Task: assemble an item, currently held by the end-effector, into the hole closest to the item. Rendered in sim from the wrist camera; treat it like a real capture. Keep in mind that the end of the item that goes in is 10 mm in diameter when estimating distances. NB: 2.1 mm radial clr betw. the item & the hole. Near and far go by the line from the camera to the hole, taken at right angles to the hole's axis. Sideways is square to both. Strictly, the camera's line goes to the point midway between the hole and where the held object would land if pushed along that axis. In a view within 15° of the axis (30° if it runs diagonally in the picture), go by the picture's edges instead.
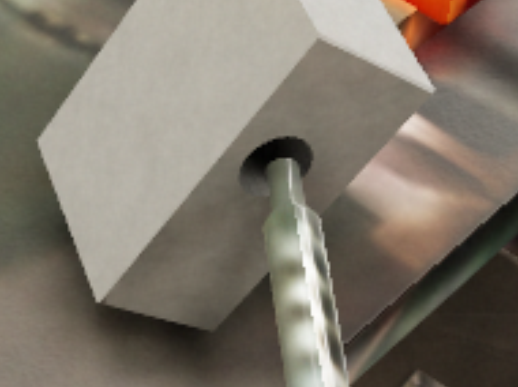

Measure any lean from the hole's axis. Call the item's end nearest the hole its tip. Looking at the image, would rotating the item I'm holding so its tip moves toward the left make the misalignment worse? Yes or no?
No

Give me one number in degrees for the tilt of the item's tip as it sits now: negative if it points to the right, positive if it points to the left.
-13°
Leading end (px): (282, 169)
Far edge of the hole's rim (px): (287, 190)
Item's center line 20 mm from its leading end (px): (296, 257)
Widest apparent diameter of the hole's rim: 80 px
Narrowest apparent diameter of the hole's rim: 52 px
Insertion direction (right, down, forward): [-0.31, -0.81, 0.50]
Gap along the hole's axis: 0.9 mm
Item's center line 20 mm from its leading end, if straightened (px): (322, 249)
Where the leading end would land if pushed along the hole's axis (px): (280, 166)
